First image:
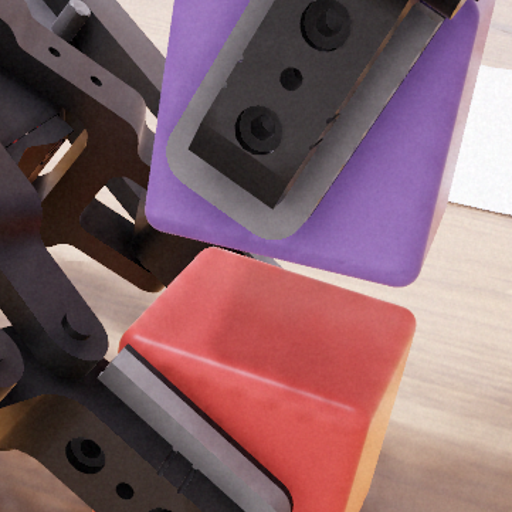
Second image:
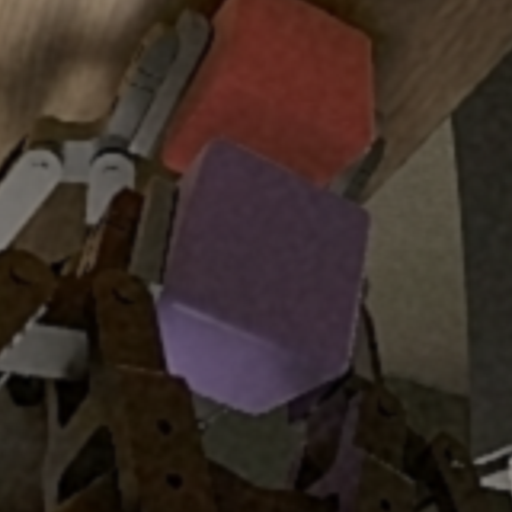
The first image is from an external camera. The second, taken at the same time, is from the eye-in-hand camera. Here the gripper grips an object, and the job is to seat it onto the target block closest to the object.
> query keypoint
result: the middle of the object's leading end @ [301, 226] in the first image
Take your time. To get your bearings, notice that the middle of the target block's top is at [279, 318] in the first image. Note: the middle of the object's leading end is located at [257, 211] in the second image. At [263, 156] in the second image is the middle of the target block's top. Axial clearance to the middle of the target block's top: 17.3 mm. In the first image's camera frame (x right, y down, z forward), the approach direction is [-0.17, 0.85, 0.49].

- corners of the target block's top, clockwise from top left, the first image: [207, 239], [419, 307], [366, 414], [120, 331]
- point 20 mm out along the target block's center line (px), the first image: [304, 210]
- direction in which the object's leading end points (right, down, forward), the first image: [-0.15, 0.91, 0.39]
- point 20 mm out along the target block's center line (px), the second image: [256, 220]
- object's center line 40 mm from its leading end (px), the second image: [219, 360]
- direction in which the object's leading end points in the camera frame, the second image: [0.24, -0.82, 0.51]
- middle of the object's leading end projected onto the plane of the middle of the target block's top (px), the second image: [263, 156]
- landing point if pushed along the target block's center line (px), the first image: [279, 318]
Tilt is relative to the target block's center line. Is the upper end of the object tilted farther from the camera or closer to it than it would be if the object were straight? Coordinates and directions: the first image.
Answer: farther
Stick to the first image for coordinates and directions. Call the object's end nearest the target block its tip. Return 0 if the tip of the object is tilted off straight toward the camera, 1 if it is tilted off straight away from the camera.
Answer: 0
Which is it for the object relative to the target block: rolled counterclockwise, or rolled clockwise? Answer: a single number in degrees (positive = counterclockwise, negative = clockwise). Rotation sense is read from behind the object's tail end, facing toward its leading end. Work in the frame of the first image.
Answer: +3
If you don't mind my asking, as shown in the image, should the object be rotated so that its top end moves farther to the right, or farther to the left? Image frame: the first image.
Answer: Its top end should move 2° farther to the right.
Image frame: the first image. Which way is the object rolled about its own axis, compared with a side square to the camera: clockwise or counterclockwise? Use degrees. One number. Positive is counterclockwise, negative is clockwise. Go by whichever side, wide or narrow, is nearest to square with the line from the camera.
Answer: -9
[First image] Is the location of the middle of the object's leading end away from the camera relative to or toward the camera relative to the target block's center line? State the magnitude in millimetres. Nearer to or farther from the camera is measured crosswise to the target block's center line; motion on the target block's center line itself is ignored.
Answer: toward, 0.1 mm
